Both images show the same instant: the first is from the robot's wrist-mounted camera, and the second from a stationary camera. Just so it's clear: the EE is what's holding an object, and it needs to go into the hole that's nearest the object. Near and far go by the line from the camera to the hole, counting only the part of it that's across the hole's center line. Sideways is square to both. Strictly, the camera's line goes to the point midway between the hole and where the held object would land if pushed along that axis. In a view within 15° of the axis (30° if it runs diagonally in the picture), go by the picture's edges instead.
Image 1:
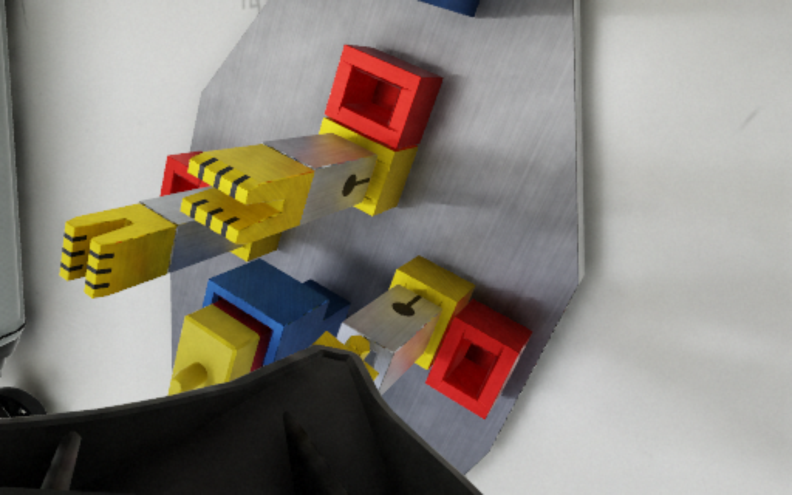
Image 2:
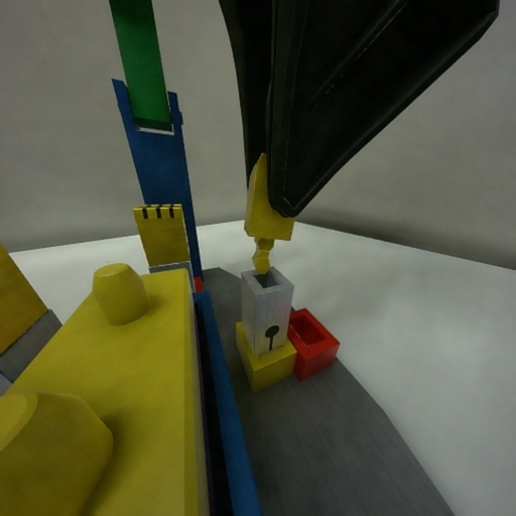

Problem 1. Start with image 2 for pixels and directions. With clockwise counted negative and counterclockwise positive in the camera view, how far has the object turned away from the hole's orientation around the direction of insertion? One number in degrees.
-14°
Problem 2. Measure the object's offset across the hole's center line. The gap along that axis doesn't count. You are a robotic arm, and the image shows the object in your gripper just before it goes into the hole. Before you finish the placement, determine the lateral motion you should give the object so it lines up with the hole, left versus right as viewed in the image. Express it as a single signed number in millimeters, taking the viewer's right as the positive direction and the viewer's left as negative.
+4 mm
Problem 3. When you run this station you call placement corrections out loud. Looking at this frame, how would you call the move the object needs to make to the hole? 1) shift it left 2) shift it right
2
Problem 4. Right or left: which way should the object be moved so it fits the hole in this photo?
right
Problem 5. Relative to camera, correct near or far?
Near
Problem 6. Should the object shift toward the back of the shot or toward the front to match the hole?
Toward the front
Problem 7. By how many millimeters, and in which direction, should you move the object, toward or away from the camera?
4 mm toward the camera
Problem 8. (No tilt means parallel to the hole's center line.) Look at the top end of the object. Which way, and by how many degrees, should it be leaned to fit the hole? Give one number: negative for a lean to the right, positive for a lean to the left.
+6°
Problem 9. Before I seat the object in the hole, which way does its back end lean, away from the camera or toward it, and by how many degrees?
Away from the camera, by 8 degrees.
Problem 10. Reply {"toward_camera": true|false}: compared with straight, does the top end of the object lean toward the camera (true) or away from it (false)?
{"toward_camera": false}
